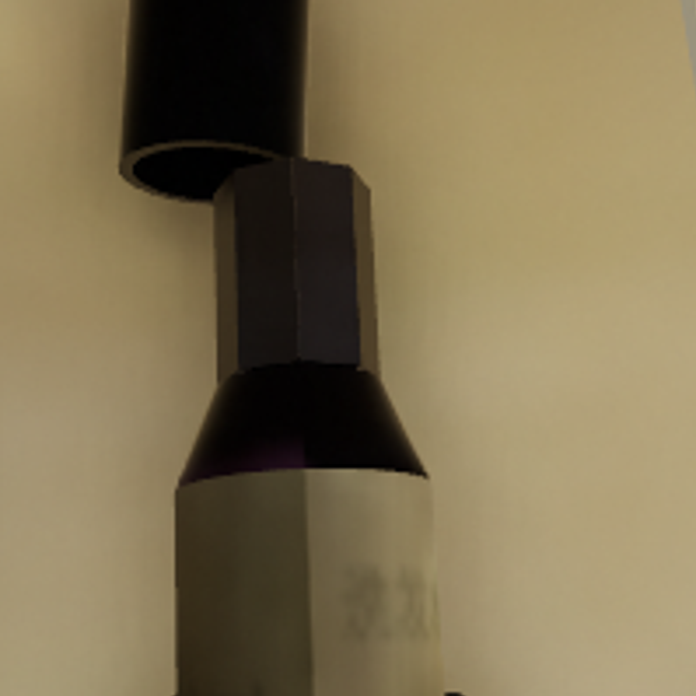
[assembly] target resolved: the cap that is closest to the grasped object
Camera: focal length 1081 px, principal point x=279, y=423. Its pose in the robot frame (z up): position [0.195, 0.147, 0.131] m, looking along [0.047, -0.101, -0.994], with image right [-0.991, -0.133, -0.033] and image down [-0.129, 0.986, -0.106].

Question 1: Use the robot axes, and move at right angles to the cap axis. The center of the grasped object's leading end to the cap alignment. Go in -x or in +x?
+x

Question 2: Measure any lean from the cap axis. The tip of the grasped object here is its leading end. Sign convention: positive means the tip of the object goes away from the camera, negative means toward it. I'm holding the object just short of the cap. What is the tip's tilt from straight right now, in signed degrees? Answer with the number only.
6

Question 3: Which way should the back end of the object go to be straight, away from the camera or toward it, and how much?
Away from the camera, 6 degrees.

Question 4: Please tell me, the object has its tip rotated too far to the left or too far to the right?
Too far to the left.

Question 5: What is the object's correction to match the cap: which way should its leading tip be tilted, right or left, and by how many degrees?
Right, 3 degrees

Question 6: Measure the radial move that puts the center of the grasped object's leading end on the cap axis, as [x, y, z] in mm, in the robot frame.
[9.3, 1.0, -7.2]

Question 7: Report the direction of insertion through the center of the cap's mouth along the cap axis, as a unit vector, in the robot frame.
[0.10, -0.99, -0.01]

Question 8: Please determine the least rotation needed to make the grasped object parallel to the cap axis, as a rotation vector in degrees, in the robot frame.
[-6, -1, -4]

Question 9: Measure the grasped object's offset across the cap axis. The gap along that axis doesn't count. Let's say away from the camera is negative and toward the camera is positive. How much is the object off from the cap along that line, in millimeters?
+7.8 mm

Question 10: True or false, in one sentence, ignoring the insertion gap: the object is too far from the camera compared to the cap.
False, it is not too far from the camera.

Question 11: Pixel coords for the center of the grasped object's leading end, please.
x=291, y=192

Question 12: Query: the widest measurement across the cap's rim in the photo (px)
158

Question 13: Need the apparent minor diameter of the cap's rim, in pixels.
53

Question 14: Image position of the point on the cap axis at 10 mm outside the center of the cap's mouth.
x=208, y=261

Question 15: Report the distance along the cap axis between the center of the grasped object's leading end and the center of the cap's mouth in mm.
4.2 mm

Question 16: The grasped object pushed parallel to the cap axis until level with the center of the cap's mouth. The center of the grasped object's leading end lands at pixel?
x=293, y=154
